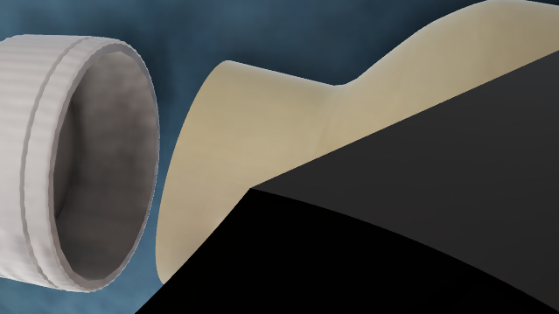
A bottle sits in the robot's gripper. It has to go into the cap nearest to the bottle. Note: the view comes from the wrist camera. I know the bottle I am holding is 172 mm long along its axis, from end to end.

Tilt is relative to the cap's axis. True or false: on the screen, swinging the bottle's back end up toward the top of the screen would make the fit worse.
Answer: False
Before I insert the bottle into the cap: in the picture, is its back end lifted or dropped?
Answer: Dropped
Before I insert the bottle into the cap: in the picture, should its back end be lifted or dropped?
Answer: Lifted
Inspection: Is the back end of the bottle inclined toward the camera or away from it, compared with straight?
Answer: The back end is inclined 4° away from the camera.
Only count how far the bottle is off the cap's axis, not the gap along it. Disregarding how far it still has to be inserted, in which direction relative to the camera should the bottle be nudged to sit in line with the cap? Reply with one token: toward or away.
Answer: away
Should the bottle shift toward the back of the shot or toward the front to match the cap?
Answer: Toward the back
